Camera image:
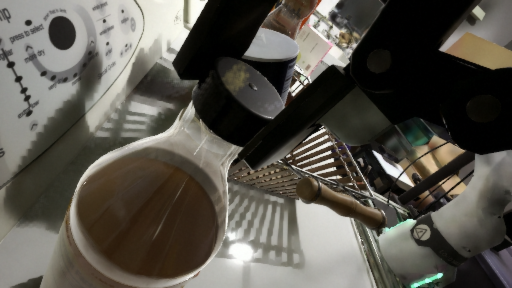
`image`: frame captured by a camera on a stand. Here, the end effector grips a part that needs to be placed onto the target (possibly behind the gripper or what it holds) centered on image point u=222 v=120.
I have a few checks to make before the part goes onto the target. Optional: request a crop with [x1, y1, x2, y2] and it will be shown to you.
[150, 30, 280, 160]
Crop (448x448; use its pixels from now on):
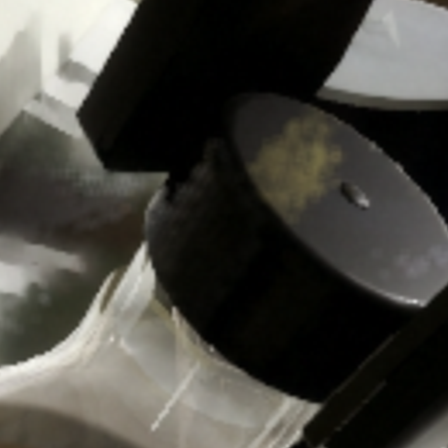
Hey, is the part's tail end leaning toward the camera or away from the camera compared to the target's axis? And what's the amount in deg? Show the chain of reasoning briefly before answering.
Leading end at (278, 289)
10 mm back along its center line: (335, 222)
If it were straight, that would be at (331, 216)
The difference has a component of 2.4 px toward the camera
At about 4.19 px/mm, that's 2.4 / 4.19 = 0.6 mm
Its tail end leans asin(0.6 / 10) = 3° that way, so its leading end points away from the camera
Final answer: toward, 3°
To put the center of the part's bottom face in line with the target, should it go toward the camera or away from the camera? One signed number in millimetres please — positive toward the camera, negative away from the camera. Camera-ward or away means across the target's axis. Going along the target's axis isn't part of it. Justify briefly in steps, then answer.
Leading end at (278, 289), target at (248, 311)
Gap along the axis ≈ 3.2 mm
Pushed straight on, it lands at (262, 311)
Its miss has a component of 8.6 px away from the camera
Scale that way ≈ 5.0 px/mm
Offset = 8.6 / 5.0 = 1.7 mm
Final answer: 1.7
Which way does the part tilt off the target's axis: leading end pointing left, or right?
left
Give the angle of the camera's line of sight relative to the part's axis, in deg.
58°
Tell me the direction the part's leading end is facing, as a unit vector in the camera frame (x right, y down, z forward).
[-0.60, 0.58, 0.55]
